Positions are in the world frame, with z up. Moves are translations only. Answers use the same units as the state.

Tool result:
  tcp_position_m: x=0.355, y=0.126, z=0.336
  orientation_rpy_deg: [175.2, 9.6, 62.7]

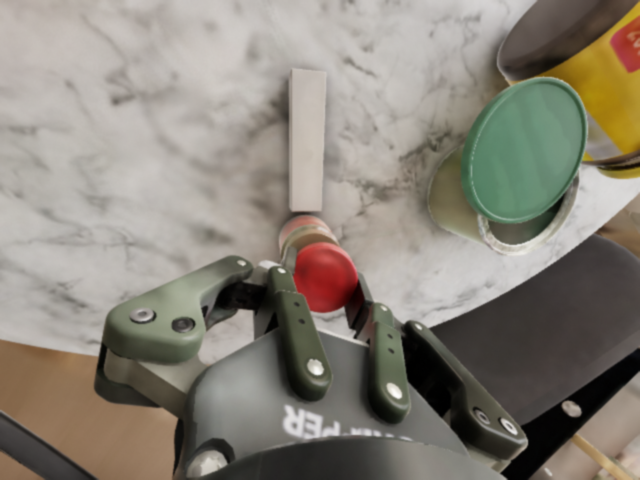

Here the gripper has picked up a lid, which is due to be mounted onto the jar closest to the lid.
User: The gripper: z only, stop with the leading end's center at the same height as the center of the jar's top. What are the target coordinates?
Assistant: x=0.355, y=0.126, z=0.327
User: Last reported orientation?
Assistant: [175.2, 9.6, 62.7]
